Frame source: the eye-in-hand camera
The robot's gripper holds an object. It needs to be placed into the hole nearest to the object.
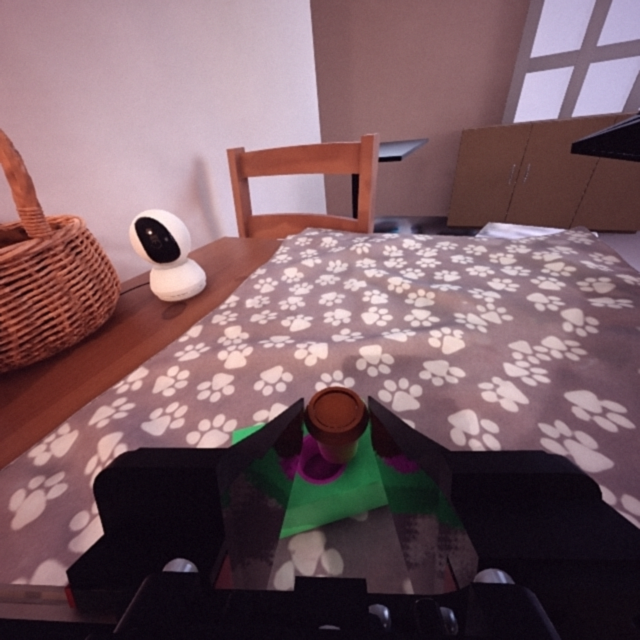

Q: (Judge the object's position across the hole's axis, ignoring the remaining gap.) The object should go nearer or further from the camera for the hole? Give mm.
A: Nearer, 1.9 mm.
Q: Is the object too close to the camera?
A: No.
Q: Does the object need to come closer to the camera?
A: Yes.
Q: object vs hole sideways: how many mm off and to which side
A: 9.8 mm, right
